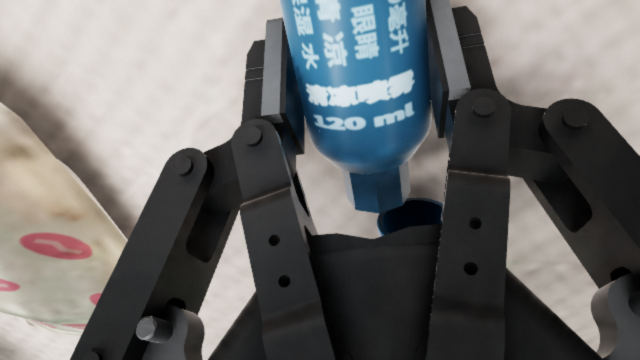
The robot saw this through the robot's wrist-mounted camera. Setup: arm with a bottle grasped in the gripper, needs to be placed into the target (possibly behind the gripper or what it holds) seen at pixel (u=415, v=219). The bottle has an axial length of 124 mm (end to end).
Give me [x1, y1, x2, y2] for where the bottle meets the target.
[220, 0, 530, 310]
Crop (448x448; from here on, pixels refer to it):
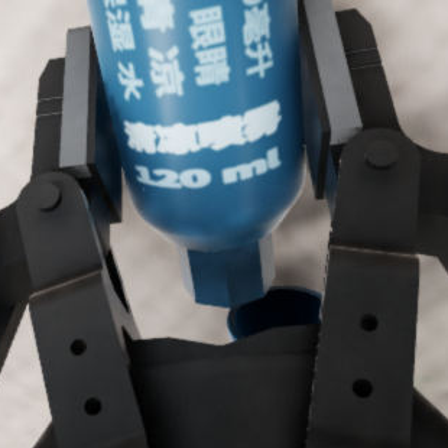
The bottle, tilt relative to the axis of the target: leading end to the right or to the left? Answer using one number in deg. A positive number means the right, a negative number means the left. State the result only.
1
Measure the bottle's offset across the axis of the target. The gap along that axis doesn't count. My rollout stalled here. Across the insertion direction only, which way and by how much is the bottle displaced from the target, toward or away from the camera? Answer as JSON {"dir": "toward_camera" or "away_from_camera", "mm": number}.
{"dir": "away_from_camera", "mm": 1}
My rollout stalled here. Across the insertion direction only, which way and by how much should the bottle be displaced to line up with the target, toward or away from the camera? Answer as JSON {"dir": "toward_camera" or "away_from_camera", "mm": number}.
{"dir": "toward_camera", "mm": 1}
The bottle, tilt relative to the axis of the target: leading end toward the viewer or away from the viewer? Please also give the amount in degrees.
0°
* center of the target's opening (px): [283, 316]
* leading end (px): [229, 281]
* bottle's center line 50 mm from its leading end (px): [201, 81]
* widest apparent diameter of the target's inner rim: 97 px
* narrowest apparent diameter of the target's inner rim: 59 px
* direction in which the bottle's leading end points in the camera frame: [0.18, 0.83, 0.52]
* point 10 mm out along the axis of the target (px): [281, 284]
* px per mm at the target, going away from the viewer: 2.5
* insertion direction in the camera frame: [0.16, 0.84, 0.52]
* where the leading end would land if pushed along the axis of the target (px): [232, 316]
